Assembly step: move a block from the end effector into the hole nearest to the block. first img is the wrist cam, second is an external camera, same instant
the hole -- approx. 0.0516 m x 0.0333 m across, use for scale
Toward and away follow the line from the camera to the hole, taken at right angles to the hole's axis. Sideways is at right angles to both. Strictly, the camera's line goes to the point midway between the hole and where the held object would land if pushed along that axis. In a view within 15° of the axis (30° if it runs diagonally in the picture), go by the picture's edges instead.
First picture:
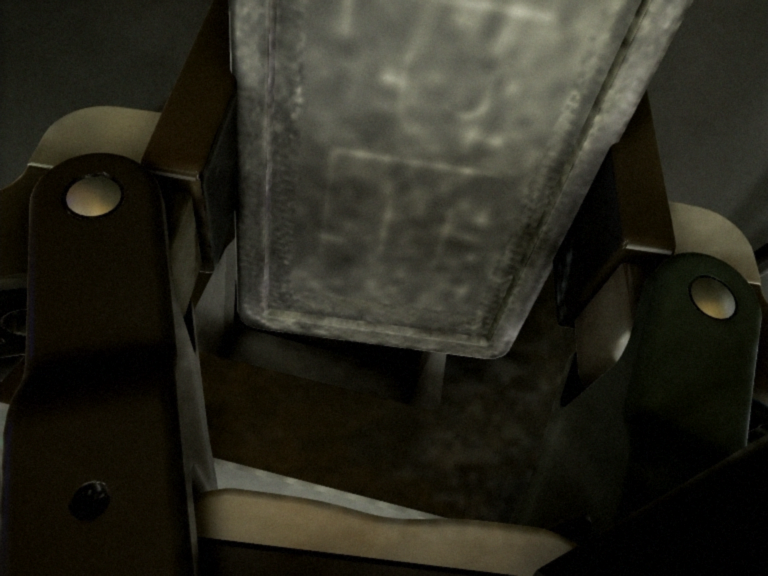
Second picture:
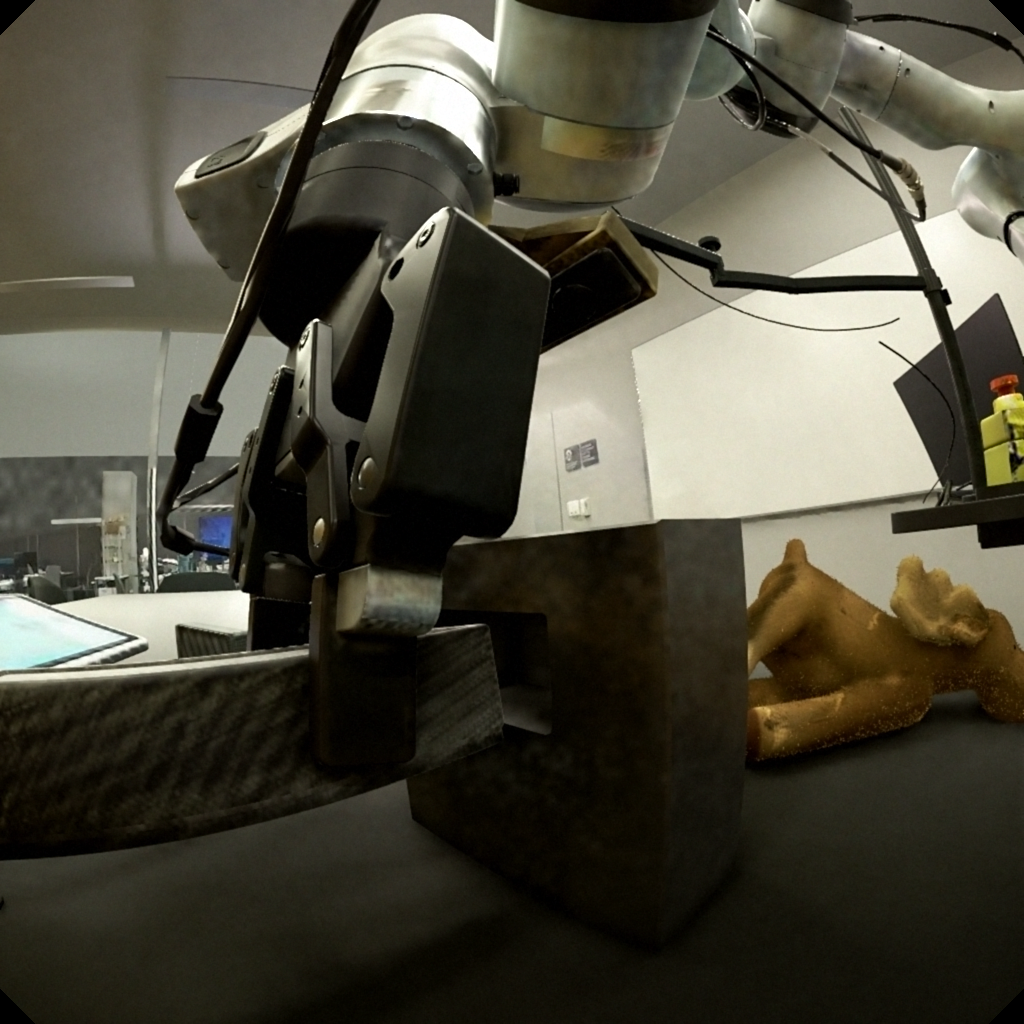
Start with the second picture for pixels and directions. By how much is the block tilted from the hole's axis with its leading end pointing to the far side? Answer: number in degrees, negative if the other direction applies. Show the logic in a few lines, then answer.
If it were straight, the block would be seen about 58° from end-on
It's seen about 54° from end-on
Its back end leans 58 - 54 = 4° to the near side, so its leading end points to the far side
Answer: 4

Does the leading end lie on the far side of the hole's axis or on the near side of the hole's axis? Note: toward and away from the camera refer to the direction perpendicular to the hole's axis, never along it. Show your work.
The second picture: leading end at (445, 678), hole at (485, 665)
The first picture: leading end at (378, 286), hole at (328, 315)
Let g be the gap along the axis, d the offset away from the second picture's camera, and s the offset downward in the second picture
s ≈ 0.9 mm
In the second picture it looks 12.5 mm out along the axis: 0.79 g + 0.61 d = 12.5
In the first picture it looks 8.4 mm across the axis (right is positive): 0.97 d - 0.23 s = 8.4
Solving: g = 9.0 mm, d = 8.9 mm
Answer: Far side

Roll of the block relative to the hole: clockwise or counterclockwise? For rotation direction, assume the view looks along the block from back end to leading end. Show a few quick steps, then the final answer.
Across its leading end, its midline runs from (437, 626) to (453, 728)
Matched to the hole, that would run from (440, 626) to (450, 727)
So it's rolled about 6° counterclockwise
Answer: Counterclockwise
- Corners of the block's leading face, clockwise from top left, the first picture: (273, 217), (490, 251), (499, 366), (241, 329)
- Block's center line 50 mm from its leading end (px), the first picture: (431, 52)
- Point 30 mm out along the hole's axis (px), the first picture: (353, 208)
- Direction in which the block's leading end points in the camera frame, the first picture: [-0.16, 0.66, 0.73]
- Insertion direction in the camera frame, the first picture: [-0.21, 0.65, 0.73]
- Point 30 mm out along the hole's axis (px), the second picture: (395, 686)
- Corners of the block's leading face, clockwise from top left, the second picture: (394, 629), (492, 622), (511, 737), (409, 719)
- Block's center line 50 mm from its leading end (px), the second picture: (284, 715)
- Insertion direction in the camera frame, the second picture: [0.73, 0.01, 0.68]
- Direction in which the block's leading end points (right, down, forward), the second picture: [0.69, 0.01, 0.72]
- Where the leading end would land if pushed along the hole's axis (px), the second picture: (469, 672)
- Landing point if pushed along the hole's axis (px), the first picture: (369, 314)
